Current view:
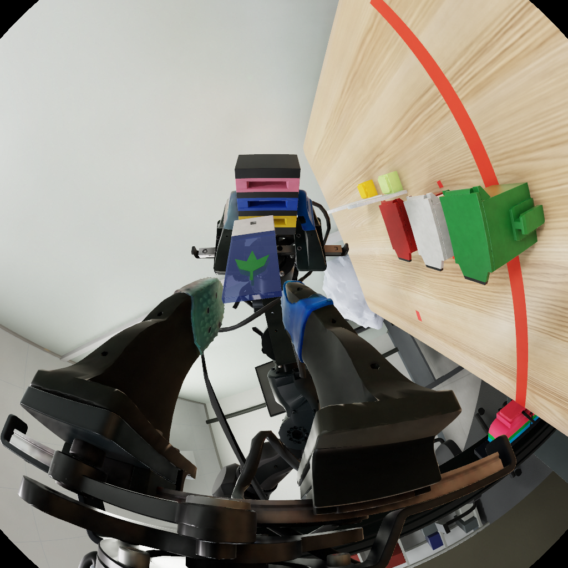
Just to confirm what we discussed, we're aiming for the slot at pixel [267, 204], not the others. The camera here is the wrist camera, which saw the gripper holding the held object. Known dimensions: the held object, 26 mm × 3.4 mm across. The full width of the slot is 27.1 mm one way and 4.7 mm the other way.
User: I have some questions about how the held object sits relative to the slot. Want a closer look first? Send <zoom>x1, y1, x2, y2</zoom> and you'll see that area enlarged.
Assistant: <zoom>180, 170, 370, 360</zoom>
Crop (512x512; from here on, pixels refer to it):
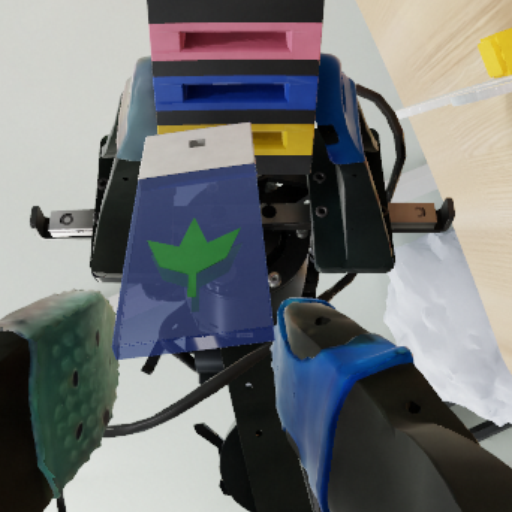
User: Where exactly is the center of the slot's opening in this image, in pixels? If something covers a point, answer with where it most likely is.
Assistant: [235, 92]
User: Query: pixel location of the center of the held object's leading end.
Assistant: [198, 134]
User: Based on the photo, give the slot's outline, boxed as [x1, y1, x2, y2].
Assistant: [185, 84, 287, 100]
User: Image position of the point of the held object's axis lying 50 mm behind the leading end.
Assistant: [194, 250]
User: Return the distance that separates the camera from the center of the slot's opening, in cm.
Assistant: 19.0 cm
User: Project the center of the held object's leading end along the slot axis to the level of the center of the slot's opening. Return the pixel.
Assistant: [202, 90]
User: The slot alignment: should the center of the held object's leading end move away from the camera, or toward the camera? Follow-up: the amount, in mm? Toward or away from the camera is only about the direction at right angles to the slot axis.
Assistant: away, 0.1 mm
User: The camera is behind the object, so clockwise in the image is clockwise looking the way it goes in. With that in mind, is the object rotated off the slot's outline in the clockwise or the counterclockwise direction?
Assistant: It's rotated off in the counterclockwise direction.
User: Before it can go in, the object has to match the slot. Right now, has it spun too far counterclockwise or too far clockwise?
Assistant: counterclockwise
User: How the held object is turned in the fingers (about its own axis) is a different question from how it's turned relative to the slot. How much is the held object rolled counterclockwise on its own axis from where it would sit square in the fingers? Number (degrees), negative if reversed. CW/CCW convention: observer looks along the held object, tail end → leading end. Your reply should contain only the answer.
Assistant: +7.3
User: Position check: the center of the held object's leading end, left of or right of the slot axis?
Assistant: left
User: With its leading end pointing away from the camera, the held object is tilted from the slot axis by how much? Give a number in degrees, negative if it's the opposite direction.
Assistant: +10.3
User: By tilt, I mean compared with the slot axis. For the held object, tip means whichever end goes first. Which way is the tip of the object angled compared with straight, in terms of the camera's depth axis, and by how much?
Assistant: Away from the camera, 10.3°
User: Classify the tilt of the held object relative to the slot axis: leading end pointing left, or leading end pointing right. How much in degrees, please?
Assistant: left, 1.4 deg
